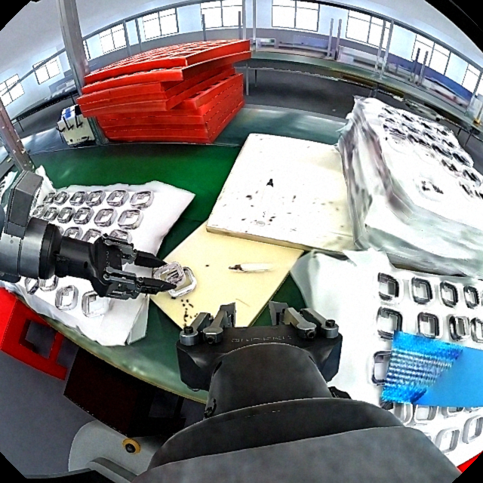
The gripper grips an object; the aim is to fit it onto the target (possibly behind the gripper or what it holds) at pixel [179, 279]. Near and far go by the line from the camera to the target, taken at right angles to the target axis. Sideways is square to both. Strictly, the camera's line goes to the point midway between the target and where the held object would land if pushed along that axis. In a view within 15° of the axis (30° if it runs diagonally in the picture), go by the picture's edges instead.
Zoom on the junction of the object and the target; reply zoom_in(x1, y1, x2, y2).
zoom_in(130, 240, 230, 340)
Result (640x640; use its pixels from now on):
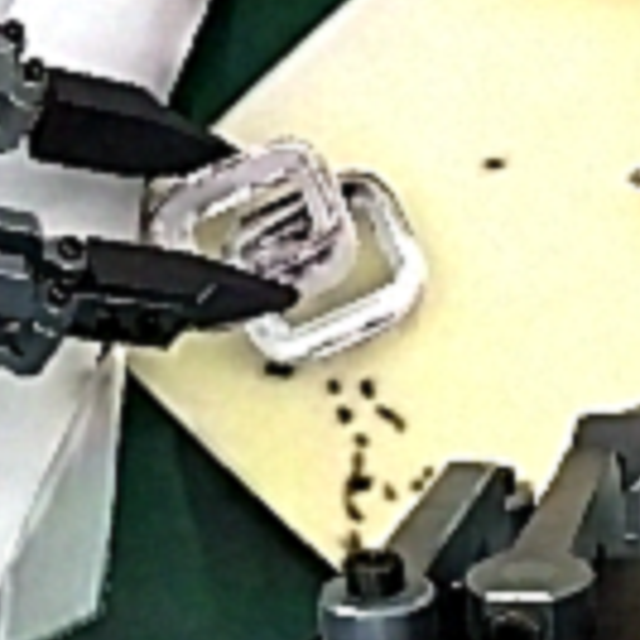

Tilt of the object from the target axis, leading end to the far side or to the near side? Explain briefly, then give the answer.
Leading end at [257, 244]
10 mm back along its center line: [244, 223]
If it were straight, that would be at [246, 226]
The difference has a component of 4.2 px to the far side
At about 3.43 px/mm, that's 4.2 / 3.43 = 1.2 mm
Its rear end leans asin(1.2 / 10) = 7° that way, so its leading end points to the near side
Answer: near side

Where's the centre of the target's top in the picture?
[317, 253]

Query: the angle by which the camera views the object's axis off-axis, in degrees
39°

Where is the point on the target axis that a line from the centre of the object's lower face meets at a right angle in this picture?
[306, 236]

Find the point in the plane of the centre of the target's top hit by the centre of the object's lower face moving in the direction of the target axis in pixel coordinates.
[269, 261]
